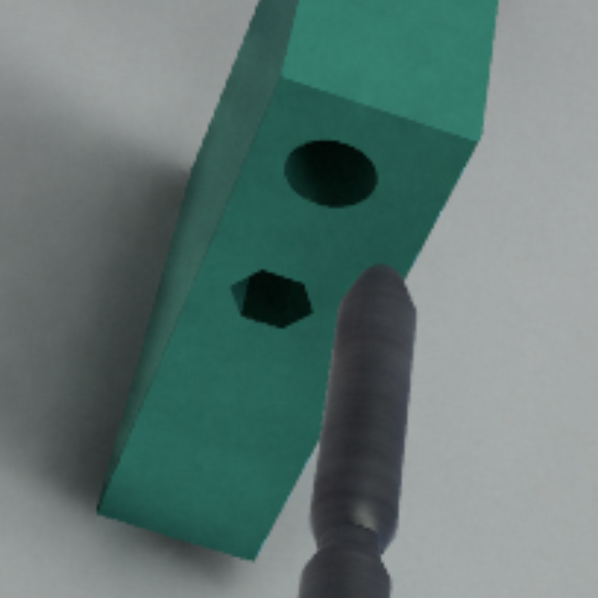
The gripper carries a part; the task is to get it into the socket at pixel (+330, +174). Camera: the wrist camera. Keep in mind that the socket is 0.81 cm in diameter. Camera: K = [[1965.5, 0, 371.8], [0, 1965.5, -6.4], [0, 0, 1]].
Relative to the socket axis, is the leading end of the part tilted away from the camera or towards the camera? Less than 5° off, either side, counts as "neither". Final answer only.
Away
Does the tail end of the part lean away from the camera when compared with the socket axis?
No
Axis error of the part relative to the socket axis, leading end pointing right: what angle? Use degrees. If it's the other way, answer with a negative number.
-2
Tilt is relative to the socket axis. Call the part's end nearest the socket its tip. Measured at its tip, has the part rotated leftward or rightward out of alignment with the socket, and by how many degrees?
Leftward, 2°
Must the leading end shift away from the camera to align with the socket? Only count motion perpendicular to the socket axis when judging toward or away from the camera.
Yes
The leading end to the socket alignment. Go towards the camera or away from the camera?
Away
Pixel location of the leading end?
(381, 278)
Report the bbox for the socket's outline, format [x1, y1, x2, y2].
[284, 140, 377, 207]
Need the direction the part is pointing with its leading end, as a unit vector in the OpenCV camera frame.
[0.08, -0.55, 0.83]
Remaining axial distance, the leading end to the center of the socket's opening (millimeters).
17 mm
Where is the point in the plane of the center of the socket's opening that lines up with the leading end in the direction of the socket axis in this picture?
(406, 130)
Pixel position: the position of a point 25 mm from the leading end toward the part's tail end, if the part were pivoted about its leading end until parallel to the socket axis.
(336, 553)
